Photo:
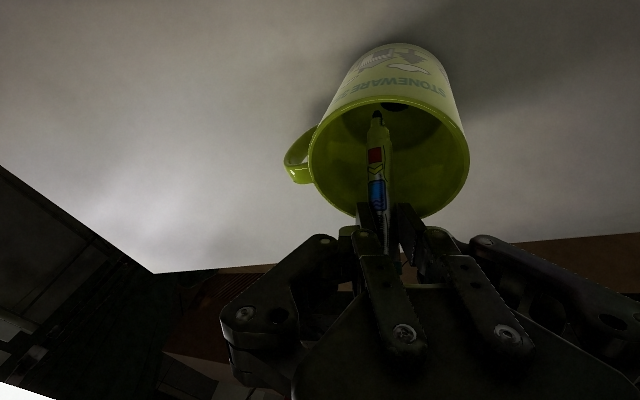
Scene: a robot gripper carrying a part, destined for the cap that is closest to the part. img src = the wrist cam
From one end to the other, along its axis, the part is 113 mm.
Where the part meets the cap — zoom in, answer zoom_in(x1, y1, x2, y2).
zoom_in(340, 80, 440, 180)
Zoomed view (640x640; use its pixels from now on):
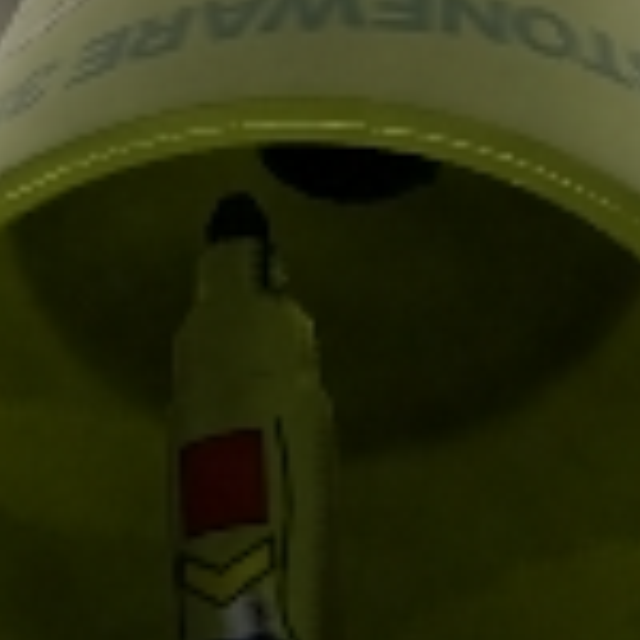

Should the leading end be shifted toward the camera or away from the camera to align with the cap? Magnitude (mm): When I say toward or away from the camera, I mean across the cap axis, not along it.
toward, 3.1 mm

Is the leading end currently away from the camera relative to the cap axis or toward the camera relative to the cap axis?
away

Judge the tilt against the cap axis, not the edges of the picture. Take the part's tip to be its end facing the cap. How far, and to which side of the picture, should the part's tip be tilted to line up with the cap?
15° to the right

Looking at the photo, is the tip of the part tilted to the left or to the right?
To the left.

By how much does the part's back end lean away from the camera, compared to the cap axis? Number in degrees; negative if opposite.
-2
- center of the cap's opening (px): (342, 156)
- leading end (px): (235, 196)
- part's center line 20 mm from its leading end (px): (244, 369)
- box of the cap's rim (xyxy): [270, 113, 417, 197]
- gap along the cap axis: 4.9 mm
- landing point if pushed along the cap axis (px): (245, 155)
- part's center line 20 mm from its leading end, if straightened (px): (192, 367)
